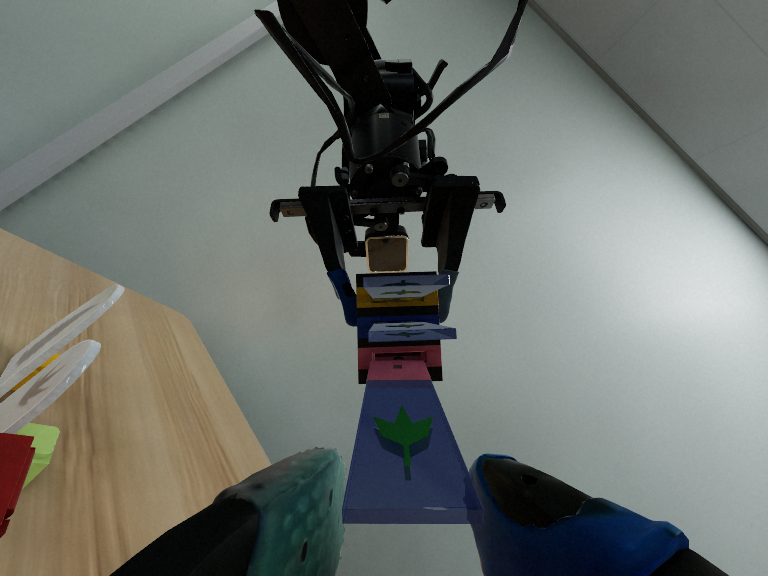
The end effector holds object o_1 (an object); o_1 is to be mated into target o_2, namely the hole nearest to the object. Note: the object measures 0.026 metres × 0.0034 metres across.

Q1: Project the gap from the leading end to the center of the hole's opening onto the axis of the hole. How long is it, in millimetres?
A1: Can't tell exactly from nearly end-on: about 4 to 19 mm. A look from the side would help.
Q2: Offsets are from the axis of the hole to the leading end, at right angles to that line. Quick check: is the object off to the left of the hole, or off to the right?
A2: It's off to the left.
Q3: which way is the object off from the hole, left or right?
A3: left
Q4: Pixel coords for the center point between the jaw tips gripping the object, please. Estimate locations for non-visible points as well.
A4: (405, 453)
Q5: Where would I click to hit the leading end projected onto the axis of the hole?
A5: (401, 360)
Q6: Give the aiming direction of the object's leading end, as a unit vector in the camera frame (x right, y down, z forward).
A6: [0.01, -0.06, 1.00]
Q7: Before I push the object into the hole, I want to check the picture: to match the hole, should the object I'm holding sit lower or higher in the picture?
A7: higher
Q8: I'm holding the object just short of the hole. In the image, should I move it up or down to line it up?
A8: up
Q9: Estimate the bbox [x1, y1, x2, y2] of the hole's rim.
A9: [374, 351, 426, 362]
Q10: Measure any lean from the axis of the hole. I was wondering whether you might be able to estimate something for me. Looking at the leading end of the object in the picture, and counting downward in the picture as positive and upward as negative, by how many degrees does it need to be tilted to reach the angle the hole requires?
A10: +9.4°
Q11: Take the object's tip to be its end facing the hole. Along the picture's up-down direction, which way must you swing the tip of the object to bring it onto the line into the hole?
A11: Downward
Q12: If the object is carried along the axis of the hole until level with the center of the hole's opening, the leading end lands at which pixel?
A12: (396, 360)
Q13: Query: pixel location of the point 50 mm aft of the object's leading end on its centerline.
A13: (403, 427)
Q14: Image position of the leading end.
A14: (396, 363)
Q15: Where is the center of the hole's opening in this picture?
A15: (400, 356)
